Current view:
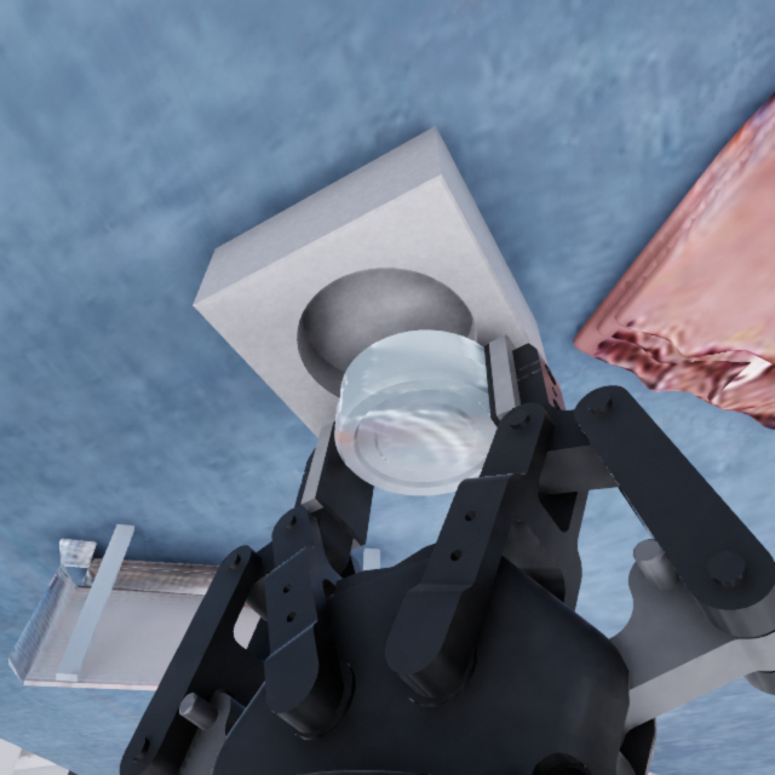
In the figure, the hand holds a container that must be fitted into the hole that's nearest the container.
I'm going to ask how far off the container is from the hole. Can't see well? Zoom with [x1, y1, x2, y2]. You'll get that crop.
[220, 190, 630, 600]
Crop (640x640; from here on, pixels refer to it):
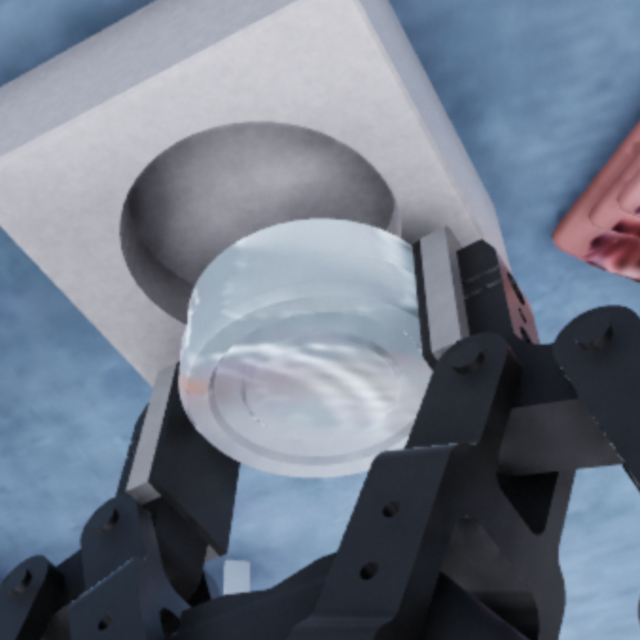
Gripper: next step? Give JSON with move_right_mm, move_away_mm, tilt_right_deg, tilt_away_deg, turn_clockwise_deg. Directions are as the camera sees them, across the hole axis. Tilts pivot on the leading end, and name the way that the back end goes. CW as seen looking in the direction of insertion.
{"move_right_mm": -10.6, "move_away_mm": -16.7, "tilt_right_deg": -1, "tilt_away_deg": -1, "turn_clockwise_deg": 0}
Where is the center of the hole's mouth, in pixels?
(260, 242)
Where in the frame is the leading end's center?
(315, 313)
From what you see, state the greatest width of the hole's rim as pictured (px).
282 px
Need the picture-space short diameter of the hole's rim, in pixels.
220 px
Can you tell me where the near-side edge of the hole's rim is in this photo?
(255, 121)
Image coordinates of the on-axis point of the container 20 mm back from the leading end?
(321, 387)
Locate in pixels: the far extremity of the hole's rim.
(264, 342)
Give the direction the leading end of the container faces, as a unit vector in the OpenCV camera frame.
[-0.02, -0.69, 0.73]
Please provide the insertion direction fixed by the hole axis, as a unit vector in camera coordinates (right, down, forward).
[0.01, -0.68, 0.73]
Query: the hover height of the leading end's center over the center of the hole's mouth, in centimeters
0.22 cm
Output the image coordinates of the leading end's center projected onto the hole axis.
(260, 249)
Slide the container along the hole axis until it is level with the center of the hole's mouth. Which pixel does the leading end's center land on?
(315, 305)
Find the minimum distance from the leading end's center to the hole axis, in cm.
1.98 cm
